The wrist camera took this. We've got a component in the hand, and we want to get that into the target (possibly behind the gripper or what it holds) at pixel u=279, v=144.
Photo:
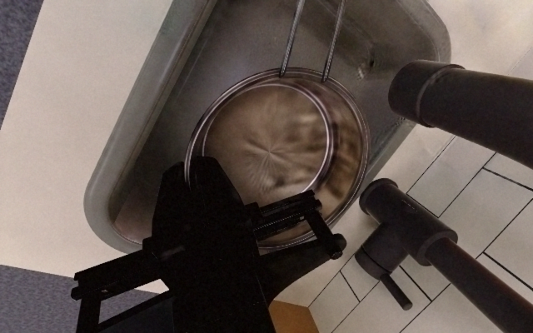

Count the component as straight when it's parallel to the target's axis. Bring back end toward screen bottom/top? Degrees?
Toward screen bottom, 3°
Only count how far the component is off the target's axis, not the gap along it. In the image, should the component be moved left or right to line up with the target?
Right
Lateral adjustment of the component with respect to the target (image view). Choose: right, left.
Right
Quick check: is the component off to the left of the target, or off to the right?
It's off to the left.
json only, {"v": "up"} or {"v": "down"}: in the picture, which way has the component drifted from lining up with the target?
{"v": "up"}
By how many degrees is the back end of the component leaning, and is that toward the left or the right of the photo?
3°, toward the right.
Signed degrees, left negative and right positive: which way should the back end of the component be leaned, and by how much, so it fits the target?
-3°
